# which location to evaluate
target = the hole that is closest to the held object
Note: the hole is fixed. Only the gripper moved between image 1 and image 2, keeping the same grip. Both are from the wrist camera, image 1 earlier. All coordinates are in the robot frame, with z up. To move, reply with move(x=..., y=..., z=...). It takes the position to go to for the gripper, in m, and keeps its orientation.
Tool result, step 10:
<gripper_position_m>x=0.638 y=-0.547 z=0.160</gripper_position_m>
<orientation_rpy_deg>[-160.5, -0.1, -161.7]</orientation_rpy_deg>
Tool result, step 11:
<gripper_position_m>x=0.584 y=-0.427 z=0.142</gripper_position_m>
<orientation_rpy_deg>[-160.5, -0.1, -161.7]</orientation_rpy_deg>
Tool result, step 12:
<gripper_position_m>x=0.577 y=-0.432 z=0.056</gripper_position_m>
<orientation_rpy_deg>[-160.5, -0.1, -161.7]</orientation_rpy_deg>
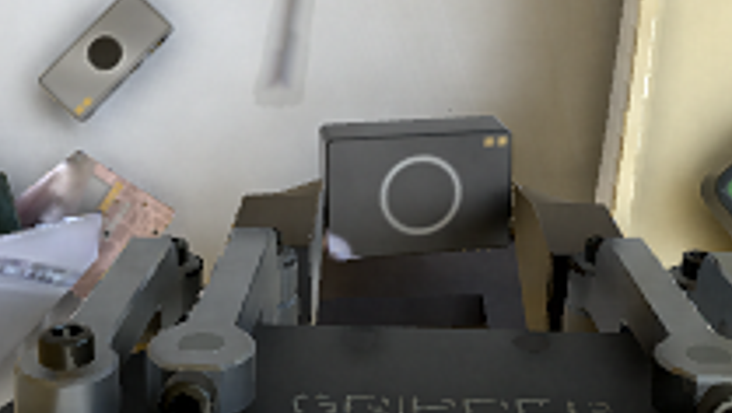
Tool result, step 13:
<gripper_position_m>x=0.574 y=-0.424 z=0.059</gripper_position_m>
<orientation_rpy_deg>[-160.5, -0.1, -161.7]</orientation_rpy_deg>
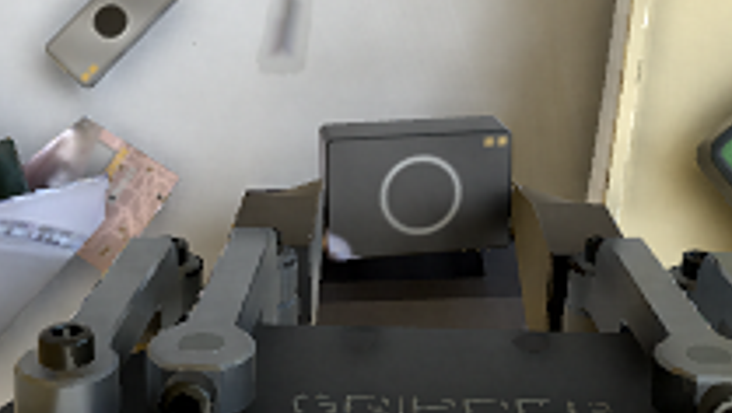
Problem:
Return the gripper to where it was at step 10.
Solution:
move(x=0.638, y=-0.547, z=0.160)

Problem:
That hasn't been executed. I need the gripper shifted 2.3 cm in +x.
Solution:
move(x=0.597, y=-0.424, z=0.059)
